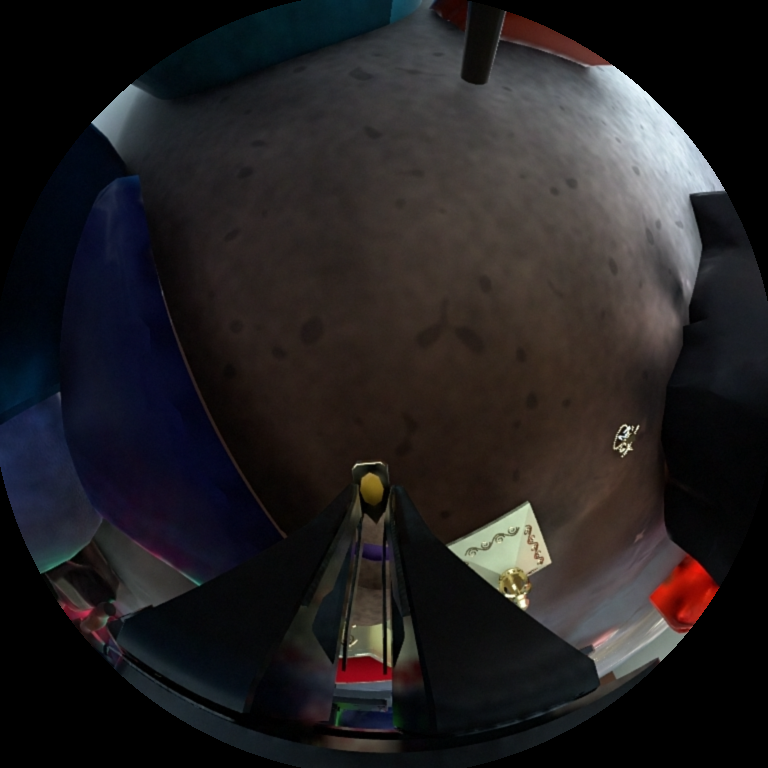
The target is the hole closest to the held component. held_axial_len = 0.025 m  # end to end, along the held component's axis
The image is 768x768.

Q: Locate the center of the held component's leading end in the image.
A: x=376, y=523

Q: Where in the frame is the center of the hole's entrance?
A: x=373, y=552

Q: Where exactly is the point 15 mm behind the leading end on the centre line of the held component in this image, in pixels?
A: x=372, y=487

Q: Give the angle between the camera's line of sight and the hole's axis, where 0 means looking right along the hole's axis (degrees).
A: 43°

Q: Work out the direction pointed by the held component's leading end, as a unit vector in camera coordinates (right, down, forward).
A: [0.09, 0.99, 0.08]

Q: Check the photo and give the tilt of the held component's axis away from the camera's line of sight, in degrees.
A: 56°

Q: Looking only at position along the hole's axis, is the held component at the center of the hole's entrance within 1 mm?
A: No

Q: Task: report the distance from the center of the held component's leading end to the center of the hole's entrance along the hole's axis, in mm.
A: 24.5 mm

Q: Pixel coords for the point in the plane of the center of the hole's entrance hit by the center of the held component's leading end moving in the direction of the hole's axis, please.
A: x=366, y=563

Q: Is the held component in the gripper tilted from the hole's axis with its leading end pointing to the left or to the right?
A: Right

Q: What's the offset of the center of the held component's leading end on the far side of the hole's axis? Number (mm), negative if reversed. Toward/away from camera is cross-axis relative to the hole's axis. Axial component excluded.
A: -7.5

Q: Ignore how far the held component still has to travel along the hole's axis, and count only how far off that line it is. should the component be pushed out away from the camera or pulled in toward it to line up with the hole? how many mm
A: pushed out away from the camera, 7.5 mm

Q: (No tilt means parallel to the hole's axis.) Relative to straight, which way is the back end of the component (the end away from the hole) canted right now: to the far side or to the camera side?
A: Far side
